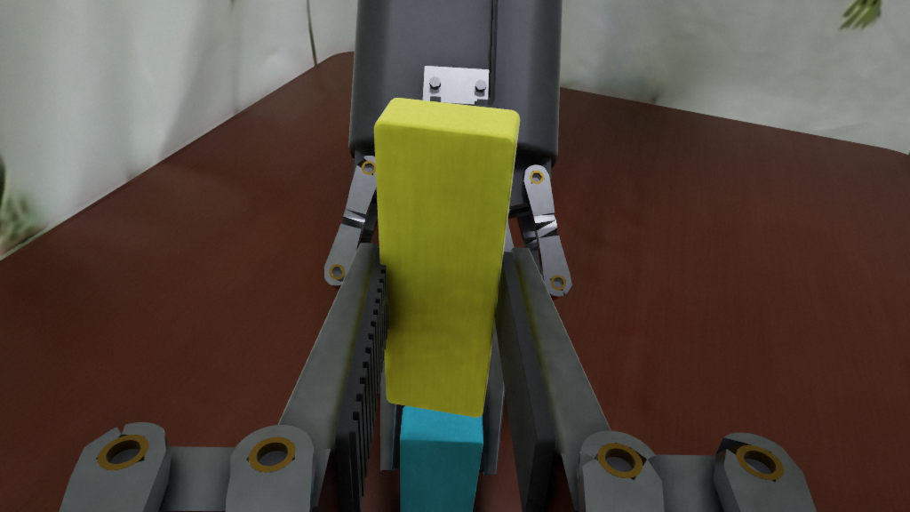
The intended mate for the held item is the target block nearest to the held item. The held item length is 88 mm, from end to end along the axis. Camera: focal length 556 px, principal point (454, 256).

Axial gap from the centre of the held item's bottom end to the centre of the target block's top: 28.8 mm
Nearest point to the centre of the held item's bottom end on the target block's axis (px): (445, 368)
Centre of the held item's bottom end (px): (437, 393)

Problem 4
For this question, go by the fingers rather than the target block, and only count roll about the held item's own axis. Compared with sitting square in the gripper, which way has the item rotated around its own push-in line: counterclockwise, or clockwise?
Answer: It has rotated clockwise, by 10 degrees.

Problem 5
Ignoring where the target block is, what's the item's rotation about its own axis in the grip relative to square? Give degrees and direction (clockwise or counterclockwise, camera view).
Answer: 10° clockwise
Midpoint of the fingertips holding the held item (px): (443, 284)
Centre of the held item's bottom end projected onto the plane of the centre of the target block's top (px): (434, 447)
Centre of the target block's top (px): (442, 422)

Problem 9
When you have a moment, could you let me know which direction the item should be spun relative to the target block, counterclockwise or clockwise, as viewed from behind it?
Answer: Counterclockwise

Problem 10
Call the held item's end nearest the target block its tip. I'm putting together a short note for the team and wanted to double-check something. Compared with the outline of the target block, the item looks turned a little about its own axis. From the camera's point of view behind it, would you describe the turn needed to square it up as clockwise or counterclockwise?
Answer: Counterclockwise
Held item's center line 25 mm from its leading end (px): (440, 334)
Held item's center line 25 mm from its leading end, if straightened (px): (441, 336)

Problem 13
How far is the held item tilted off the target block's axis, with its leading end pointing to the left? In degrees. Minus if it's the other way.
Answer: -1

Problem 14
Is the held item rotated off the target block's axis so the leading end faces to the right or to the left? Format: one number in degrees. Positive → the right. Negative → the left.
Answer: 1

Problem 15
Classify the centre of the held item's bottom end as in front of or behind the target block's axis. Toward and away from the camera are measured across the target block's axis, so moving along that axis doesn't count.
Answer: In front

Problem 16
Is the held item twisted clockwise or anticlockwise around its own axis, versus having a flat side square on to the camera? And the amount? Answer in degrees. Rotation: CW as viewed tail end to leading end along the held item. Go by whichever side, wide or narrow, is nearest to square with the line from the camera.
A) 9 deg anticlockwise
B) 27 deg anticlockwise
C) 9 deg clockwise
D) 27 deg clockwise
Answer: C
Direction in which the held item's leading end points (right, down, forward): [-0.05, 0.79, 0.61]

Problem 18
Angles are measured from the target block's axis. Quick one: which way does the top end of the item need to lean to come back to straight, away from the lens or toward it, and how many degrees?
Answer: Toward the lens, 2°
